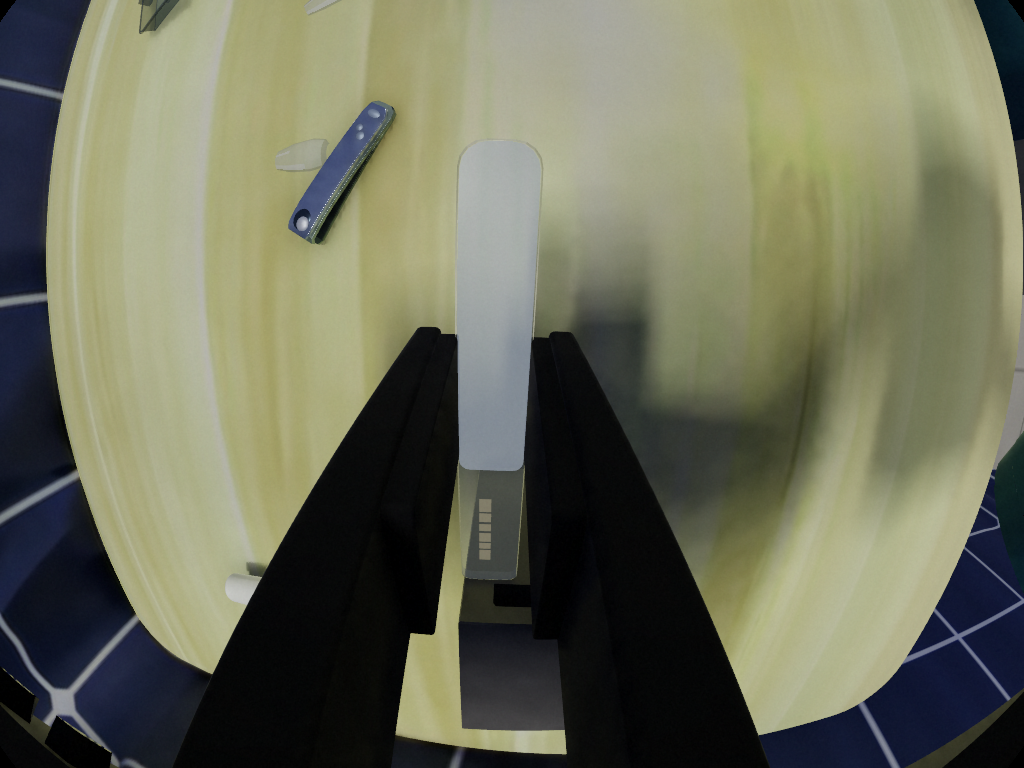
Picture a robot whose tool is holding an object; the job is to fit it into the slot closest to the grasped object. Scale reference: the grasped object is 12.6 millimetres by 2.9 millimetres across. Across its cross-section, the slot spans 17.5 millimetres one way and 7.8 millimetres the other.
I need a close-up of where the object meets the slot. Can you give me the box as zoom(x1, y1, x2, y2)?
zoom(380, 390, 690, 700)
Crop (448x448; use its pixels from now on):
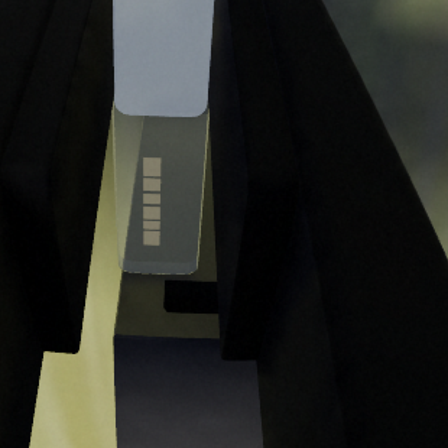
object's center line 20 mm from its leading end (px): x=159, y=179
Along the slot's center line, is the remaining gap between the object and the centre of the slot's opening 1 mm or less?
yes
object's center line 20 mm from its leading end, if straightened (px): x=162, y=164
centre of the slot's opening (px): x=220, y=297
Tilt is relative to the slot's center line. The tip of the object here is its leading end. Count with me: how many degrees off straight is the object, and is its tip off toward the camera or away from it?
11 degrees, away from the camera.
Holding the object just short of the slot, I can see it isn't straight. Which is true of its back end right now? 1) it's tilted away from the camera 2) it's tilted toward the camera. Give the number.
2
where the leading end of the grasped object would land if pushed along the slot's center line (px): x=157, y=271
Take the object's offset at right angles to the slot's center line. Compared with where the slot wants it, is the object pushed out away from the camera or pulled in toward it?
Pushed out
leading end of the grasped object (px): x=158, y=268
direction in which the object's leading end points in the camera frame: [-0.04, 0.91, 0.42]
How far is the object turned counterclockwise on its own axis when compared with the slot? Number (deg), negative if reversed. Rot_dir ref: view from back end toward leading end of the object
1
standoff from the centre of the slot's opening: 1 mm
